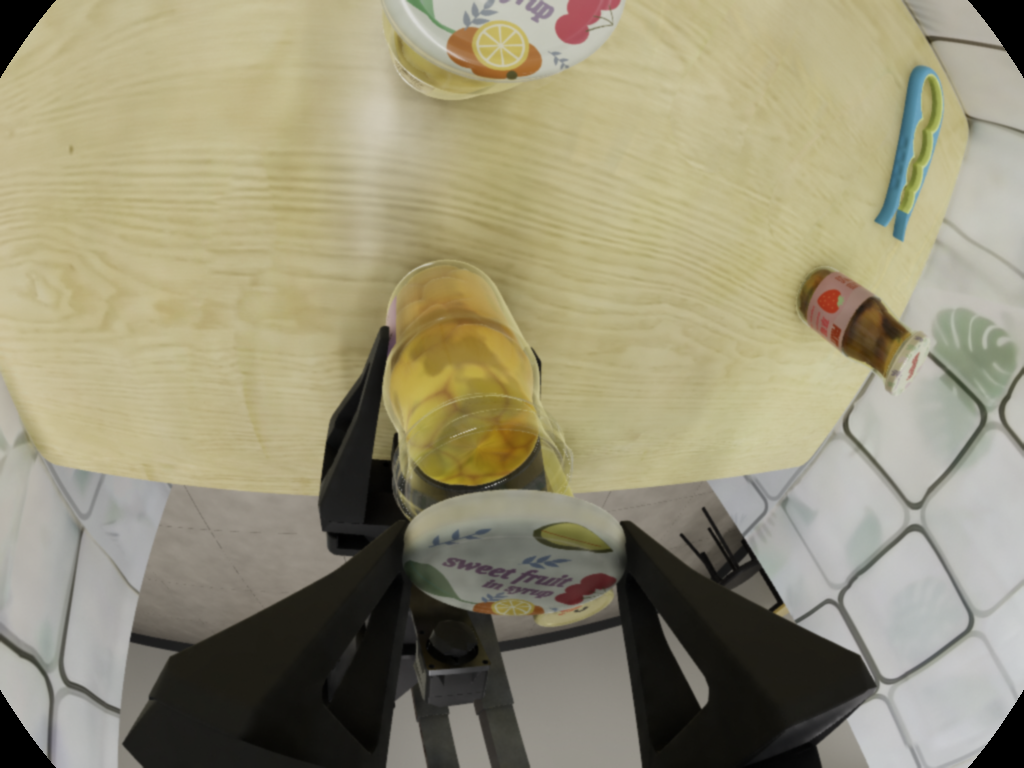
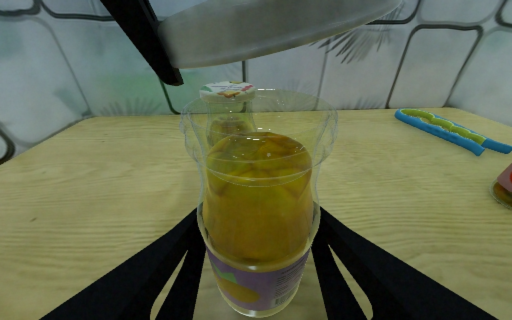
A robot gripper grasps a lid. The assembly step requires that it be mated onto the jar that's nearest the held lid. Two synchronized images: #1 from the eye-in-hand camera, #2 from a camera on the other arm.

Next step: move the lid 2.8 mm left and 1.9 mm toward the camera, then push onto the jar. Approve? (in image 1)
Not yet. Tilt the lid's tail end 14 degrees right, pivoting on its leading end. Then make that move, and push it straight on.
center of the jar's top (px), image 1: (488, 493)
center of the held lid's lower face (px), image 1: (514, 552)
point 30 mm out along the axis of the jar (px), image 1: (511, 582)
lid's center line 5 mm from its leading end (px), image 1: (514, 568)
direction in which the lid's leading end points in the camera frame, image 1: [0.01, -0.62, 0.78]
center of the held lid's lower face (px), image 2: (271, 32)
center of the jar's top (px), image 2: (258, 103)
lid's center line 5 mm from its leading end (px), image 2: (268, 10)
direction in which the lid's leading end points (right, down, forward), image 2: [0.23, 0.74, 0.63]
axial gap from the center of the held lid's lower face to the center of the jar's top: 20.7 mm
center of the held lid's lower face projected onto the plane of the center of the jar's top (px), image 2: (268, 104)
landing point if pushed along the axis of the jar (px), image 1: (498, 494)
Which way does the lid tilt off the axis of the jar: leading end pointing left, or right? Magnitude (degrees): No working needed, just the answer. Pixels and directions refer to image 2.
right, 13 degrees
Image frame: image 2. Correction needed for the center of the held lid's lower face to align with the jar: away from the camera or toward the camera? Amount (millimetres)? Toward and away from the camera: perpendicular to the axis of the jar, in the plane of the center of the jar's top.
away, 0.4 mm
